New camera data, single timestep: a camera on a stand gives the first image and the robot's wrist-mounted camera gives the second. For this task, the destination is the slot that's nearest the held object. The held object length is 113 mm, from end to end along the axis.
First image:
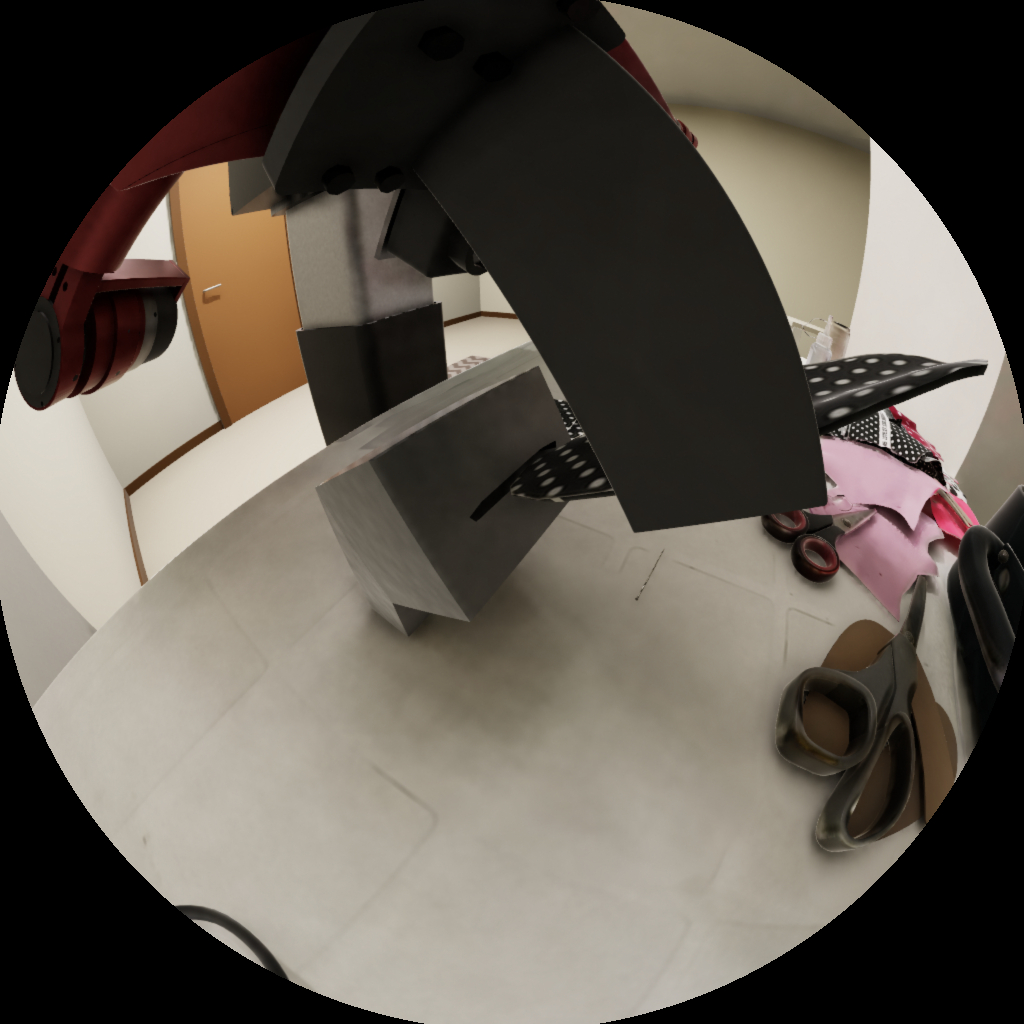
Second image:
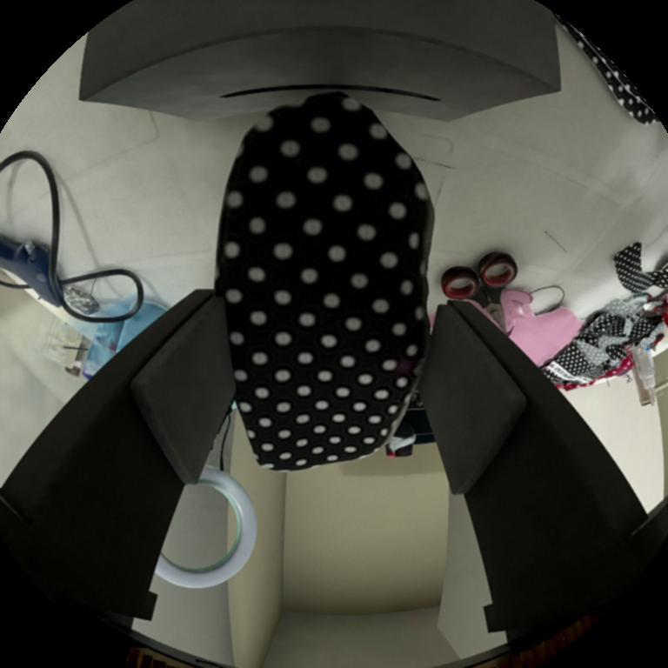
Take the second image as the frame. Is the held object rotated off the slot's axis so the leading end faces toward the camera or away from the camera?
Away
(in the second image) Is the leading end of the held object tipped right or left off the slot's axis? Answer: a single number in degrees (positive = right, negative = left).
0
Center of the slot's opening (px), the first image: [520, 474]
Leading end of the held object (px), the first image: [523, 473]
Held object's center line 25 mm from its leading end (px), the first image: [595, 451]
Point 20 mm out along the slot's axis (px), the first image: [578, 463]
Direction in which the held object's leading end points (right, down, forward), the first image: [-0.69, 0.15, 0.71]
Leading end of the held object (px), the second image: [329, 91]
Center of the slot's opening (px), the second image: [330, 86]
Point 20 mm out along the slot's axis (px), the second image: [327, 174]
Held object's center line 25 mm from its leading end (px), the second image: [325, 203]
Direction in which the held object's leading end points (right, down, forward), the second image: [0.03, -0.88, -0.48]
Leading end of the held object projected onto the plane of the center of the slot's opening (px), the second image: [329, 86]
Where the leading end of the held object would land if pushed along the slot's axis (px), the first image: [519, 474]
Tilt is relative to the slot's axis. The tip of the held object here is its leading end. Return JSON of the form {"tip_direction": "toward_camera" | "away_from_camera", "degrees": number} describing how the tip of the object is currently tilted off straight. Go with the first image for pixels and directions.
{"tip_direction": "away_from_camera", "degrees": 2}
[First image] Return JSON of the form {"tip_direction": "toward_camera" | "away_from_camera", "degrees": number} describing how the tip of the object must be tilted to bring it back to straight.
{"tip_direction": "toward_camera", "degrees": 2}
